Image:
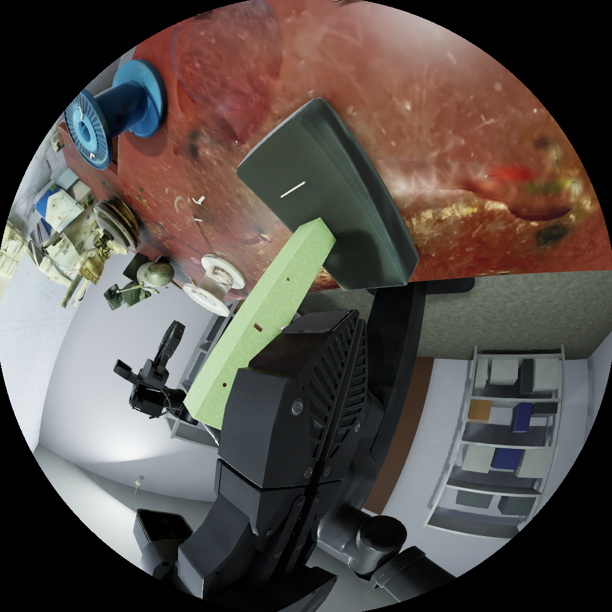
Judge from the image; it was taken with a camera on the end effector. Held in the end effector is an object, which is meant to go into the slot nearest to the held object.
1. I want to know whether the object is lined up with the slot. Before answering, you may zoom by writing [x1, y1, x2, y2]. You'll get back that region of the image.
[230, 270, 330, 370]
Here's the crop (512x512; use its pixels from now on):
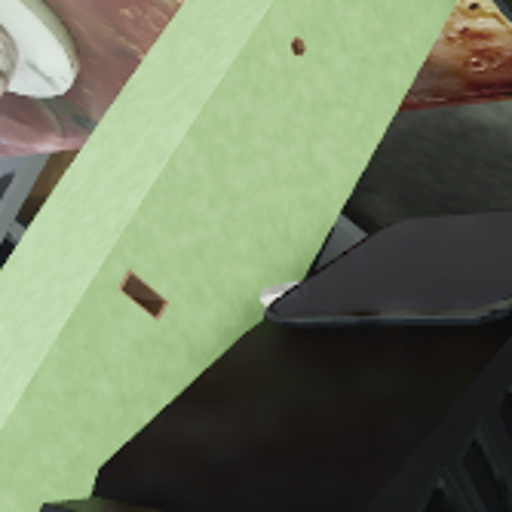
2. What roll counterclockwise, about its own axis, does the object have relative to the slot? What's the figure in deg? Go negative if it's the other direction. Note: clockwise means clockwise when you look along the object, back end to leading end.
-7
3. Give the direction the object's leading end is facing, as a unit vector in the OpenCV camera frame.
[-0.82, 0.22, 0.53]
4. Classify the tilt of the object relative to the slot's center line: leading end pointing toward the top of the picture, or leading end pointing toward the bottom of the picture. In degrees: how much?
Can't tell exactly from this view: probably between 0° and 34° down. I'd look again from closer, or from another side.
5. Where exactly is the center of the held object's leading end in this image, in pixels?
(274, 309)
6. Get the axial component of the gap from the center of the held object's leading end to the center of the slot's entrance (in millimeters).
27
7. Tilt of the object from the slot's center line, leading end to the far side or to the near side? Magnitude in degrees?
Hard to tell from this view: somewhere between 18° to the near side and 16° to the far side. A closer look or another angle would help.
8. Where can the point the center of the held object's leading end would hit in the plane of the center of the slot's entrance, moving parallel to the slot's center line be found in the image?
(147, 297)
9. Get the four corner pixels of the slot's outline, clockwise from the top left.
(131, 272), (165, 301), (155, 317), (121, 289)
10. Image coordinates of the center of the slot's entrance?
(143, 295)
